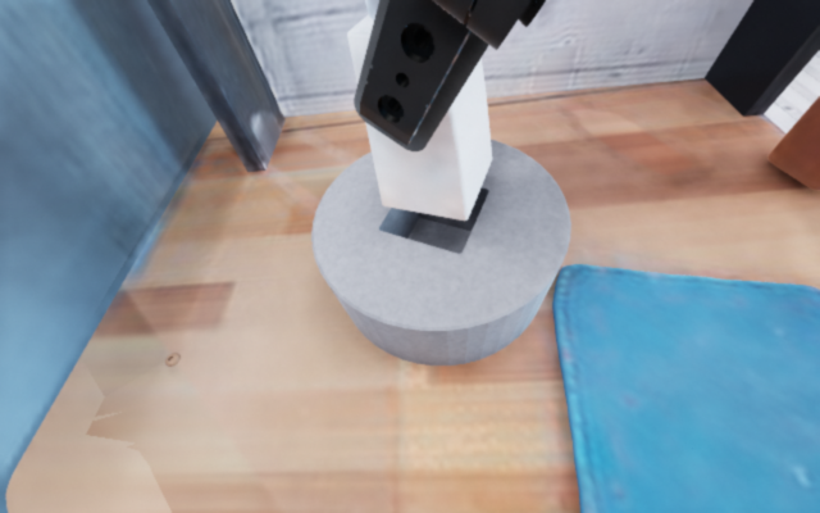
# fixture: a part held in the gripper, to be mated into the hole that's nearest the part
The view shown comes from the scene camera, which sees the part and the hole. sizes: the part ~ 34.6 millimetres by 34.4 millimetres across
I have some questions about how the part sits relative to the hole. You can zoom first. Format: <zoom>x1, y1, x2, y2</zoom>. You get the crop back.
<zoom>320, 30, 560, 270</zoom>
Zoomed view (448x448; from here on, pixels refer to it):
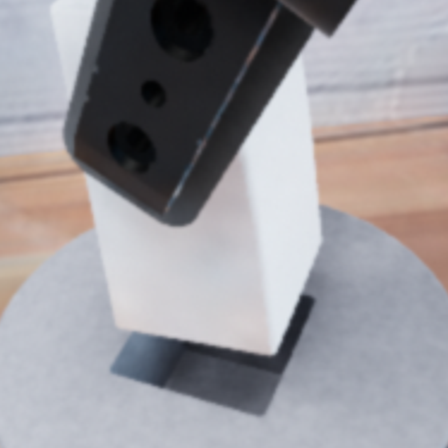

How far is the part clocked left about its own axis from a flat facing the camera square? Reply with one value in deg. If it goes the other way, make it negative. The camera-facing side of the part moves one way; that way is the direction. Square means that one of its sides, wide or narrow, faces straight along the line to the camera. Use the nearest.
25.3

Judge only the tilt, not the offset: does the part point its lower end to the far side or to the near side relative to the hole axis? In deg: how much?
near side, 1.1°

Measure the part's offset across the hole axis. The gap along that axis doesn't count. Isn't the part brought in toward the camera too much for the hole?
No

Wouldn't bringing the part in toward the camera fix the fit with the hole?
Yes

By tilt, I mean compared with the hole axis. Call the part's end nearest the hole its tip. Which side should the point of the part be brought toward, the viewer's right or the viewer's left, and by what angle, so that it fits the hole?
The viewer's left, 3.9°

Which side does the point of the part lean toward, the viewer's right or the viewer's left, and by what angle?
The viewer's right, 3.9°

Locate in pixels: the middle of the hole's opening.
[214, 334]

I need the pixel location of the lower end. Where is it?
[220, 284]

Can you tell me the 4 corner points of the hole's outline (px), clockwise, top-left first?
[173, 266], [317, 297], [264, 418], [106, 372]

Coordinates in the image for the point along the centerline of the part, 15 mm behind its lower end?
[211, 225]

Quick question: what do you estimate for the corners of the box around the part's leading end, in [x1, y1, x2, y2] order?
[114, 226, 323, 359]

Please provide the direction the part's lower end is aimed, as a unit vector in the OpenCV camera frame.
[0.18, 0.57, 0.80]

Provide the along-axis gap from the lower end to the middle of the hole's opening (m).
0.0096 m

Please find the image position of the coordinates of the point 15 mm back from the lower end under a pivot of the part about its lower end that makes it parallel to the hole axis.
[217, 225]

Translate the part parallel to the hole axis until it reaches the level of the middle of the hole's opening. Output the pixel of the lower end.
[222, 316]

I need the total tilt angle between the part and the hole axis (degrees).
4.0°
